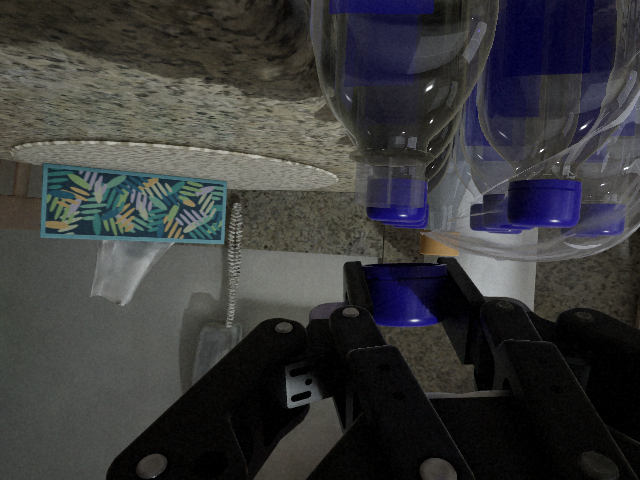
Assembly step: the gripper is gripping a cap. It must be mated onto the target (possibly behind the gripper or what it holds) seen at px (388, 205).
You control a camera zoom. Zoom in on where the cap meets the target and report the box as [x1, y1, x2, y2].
[310, 190, 480, 360]
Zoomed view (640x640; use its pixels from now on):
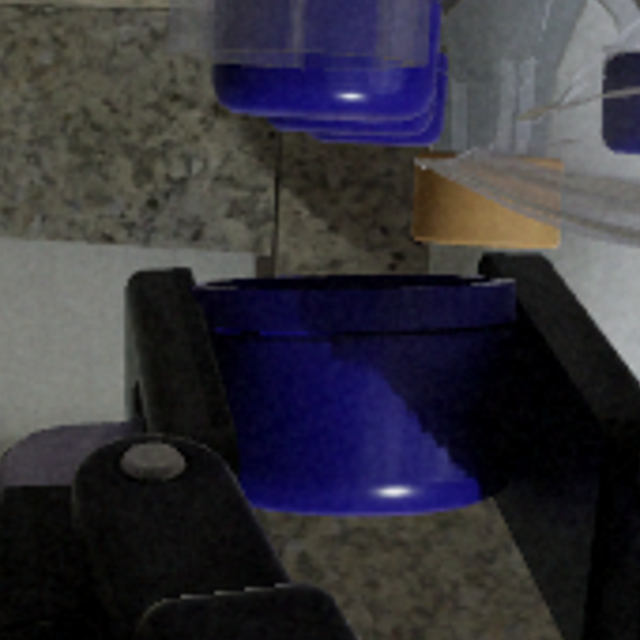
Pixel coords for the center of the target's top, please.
(295, 59)
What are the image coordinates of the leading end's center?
(347, 281)
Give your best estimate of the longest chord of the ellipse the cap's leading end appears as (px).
330 px
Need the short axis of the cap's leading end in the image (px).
15 px
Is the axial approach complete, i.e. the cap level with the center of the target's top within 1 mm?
no
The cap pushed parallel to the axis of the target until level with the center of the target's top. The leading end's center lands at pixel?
(359, 56)
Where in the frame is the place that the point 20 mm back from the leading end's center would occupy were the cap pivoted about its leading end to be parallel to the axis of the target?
(336, 492)
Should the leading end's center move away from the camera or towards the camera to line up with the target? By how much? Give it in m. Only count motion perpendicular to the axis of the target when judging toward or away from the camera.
Hard to tell from this view: probably between 0.0000 m and 0.0220 m away. I'd look again from closer, or from another side.
